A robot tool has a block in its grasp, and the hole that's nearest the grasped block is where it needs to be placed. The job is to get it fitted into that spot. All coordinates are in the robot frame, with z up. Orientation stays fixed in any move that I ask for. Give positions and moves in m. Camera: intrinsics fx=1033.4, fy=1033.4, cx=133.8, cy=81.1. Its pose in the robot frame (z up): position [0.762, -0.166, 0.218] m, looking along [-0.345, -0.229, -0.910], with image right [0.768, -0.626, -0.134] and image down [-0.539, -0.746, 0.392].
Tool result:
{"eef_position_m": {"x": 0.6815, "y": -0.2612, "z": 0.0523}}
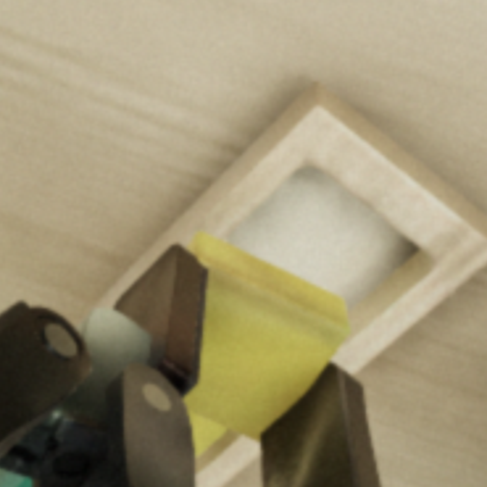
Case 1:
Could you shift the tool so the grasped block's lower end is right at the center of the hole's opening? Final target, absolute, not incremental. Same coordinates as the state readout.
{"x": 0.6903, "y": -0.2775, "z": 0.0196}
